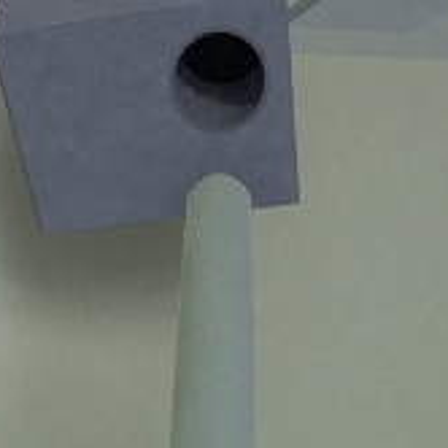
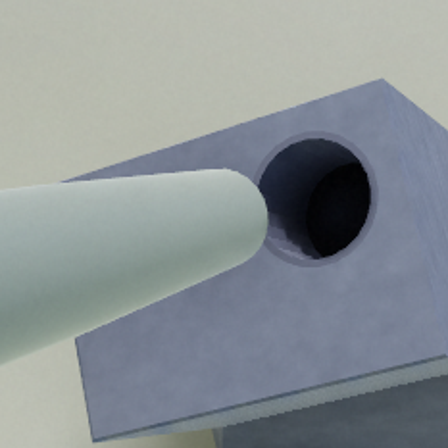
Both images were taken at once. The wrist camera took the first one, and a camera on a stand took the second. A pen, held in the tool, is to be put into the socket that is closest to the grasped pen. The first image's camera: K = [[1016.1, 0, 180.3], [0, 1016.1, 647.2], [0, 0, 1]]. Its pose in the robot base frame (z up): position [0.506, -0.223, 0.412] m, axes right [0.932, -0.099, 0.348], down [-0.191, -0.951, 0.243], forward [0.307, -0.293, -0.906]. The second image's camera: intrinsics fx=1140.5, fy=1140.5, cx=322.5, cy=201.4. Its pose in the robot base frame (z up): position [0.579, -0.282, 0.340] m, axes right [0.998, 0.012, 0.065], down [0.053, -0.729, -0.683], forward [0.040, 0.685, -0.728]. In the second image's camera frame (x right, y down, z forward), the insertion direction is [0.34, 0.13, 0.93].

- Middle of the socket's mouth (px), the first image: (219, 81)
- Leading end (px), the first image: (219, 194)
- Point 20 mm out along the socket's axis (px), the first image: (216, 135)
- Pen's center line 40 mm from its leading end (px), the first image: (213, 394)
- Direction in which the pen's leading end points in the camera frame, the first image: [0.04, -0.89, 0.45]
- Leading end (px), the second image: (229, 216)
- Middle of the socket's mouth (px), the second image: (312, 198)
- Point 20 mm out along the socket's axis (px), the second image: (248, 174)
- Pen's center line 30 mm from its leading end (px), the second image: (79, 254)
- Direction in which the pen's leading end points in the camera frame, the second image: [0.31, -0.09, 0.95]
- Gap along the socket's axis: 2.8 cm
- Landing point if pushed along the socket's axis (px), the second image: (321, 242)
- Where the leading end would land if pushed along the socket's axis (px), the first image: (222, 116)
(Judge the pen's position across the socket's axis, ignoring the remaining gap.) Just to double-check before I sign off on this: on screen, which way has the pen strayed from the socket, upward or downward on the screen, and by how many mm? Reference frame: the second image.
Downward, 5 mm
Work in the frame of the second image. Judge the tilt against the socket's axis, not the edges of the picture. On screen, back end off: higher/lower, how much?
Lower, 11.5°
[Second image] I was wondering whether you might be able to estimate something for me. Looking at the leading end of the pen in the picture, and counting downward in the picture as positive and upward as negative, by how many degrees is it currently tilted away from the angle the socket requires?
-11.5°
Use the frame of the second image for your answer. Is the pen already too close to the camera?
Yes
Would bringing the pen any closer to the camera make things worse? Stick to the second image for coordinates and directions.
Yes
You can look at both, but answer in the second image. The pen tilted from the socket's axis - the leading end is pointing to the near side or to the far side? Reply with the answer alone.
Far side
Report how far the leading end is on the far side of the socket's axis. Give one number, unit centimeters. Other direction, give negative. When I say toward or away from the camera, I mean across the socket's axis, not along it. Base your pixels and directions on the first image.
0.6
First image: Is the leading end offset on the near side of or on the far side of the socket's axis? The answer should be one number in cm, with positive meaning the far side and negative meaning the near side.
0.6
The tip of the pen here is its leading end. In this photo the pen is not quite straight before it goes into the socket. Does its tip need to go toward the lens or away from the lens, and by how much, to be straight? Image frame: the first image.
Away from the lens, 12.7°
